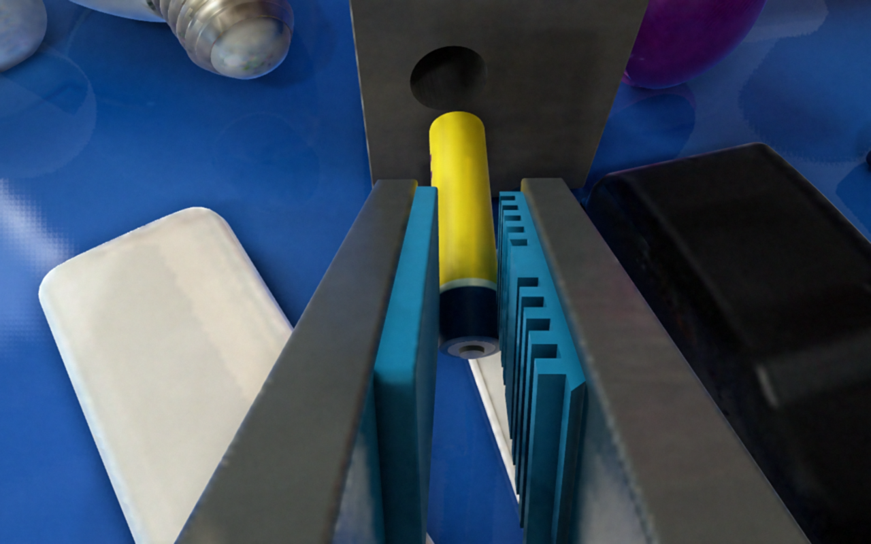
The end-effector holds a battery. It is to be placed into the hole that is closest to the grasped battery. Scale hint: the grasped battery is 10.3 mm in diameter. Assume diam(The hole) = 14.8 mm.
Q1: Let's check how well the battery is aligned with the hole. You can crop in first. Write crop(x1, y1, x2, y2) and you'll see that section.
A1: crop(310, 0, 630, 320)
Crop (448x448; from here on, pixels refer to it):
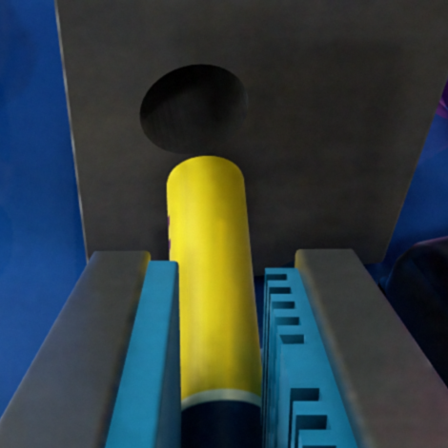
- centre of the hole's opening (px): (194, 111)
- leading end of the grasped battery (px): (205, 180)
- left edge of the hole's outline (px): (141, 125)
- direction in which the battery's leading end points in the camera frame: [-0.03, -0.89, 0.46]
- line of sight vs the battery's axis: 49°
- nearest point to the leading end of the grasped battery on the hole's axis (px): (205, 157)
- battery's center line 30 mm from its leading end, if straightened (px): (248, 367)
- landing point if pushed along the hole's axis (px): (194, 135)

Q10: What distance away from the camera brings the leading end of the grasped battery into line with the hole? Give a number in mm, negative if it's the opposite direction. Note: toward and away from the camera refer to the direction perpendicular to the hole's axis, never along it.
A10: -4

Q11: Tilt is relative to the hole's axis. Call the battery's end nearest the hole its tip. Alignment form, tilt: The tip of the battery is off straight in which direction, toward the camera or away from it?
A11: The tip is off straight by 3° toward the camera.

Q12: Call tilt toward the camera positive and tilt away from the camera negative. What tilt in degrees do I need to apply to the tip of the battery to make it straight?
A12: -3°

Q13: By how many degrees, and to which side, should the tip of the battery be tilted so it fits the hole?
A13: 7° to the left

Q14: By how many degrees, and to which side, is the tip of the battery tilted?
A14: 7° to the right
